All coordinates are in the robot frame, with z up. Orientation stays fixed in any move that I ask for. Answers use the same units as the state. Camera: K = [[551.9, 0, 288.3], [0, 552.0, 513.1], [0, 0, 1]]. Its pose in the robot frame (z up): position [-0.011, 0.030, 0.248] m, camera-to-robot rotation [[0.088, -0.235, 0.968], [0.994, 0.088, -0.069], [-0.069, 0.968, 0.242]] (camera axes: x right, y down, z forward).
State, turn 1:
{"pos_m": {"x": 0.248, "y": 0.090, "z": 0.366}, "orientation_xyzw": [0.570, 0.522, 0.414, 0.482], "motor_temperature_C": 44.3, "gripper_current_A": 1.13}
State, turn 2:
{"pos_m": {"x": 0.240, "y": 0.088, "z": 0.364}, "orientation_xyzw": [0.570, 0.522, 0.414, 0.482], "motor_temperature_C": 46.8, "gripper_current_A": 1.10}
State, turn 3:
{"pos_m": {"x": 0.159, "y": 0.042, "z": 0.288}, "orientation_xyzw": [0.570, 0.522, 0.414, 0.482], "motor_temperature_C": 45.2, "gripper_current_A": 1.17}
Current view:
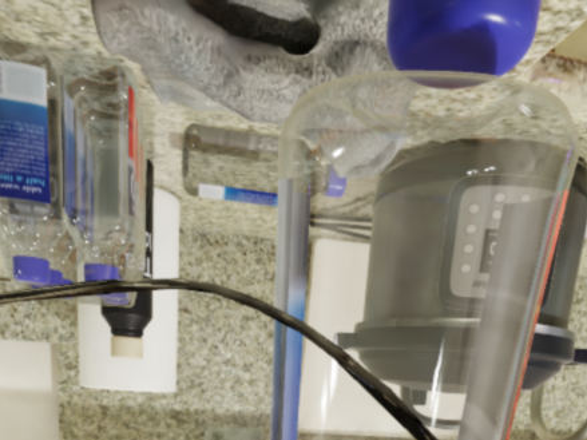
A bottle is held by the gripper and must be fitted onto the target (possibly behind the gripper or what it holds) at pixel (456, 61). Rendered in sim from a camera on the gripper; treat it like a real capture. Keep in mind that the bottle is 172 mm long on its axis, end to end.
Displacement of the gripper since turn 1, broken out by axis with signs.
{"x": -0.089, "y": -0.048, "z": -0.078}
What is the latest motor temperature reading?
45.2 C
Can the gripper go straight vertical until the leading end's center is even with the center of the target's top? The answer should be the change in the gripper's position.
{"x": 0.000, "y": 0.000, "z": -0.006}
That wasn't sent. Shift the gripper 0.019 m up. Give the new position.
{"x": 0.159, "y": 0.042, "z": 0.307}
